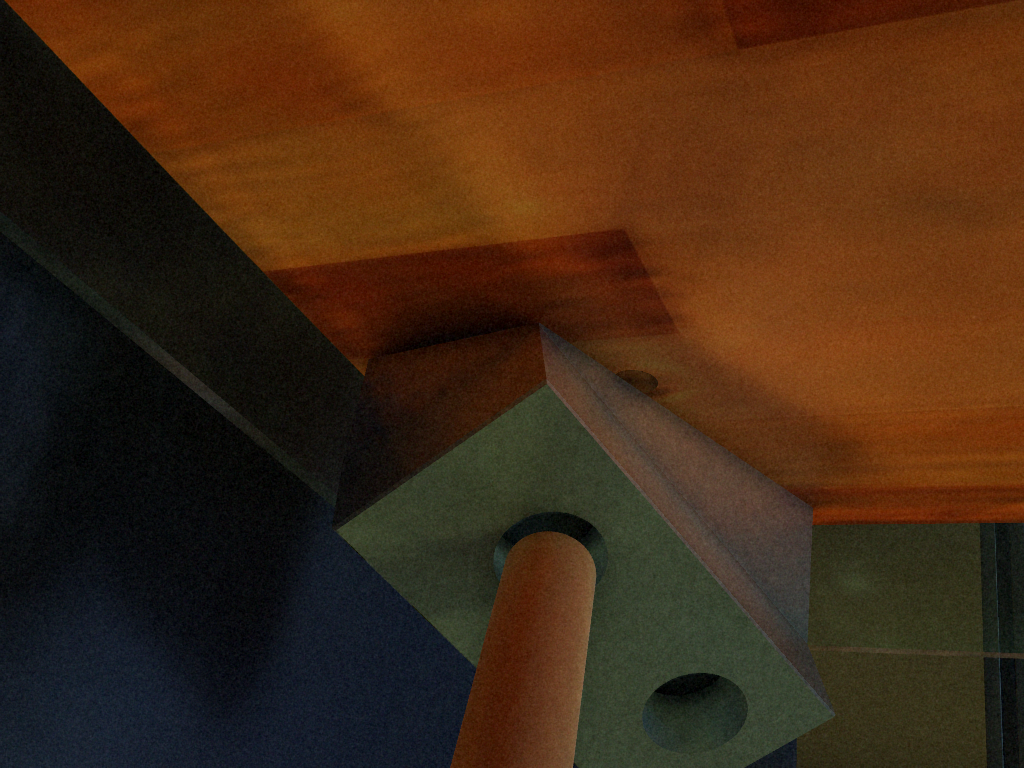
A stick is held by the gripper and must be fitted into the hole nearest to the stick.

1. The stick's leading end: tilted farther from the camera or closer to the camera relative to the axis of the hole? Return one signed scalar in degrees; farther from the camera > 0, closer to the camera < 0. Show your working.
Leading end at (550, 571)
30 mm back along its center line: (531, 679)
If it were straight, that would be at (564, 698)
The difference has a component of 20.6 px closer to the camera
At about 5.51 px/mm, that's 20.6 / 5.51 = 3.7 mm
Its tail end leans asin(3.7 / 30) = 7° that way, so its leading end points farther from the camera
=> +7
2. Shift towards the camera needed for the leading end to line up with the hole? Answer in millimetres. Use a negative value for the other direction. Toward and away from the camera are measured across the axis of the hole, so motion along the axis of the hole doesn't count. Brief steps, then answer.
Leading end at (550, 571), hole at (550, 559)
Gap along the axis ≈ 3.6 mm
Pushed straight in, it lands at (548, 558)
Its miss has a component of 1.9 px closer to the camera
Scale that way ≈ 4.96 px/mm
Offset = 1.9 / 4.96 = 0.4 mm
=> -0.4
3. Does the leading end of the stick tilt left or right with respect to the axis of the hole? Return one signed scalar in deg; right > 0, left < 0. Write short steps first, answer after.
Leading end at (550, 571)
30 mm back along its center line: (531, 679)
If it were straight, that would be at (564, 698)
The difference has a component of 31.1 px left
At about 7.16 px/mm, that's 31.1 / 7.16 = 4.3 mm
Its tail end leans asin(4.3 / 30) = 8° that way, so its leading end points right
=> +8
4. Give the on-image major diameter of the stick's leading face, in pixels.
92
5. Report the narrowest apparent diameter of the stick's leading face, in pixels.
80
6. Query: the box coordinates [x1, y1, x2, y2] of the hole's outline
[493, 511, 607, 606]
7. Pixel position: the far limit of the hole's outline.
(555, 605)
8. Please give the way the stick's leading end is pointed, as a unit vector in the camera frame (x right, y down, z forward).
[0.12, -0.36, 0.93]
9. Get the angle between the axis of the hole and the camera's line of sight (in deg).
36
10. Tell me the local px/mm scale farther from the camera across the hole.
5.0
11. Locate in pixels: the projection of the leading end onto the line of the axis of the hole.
(552, 572)
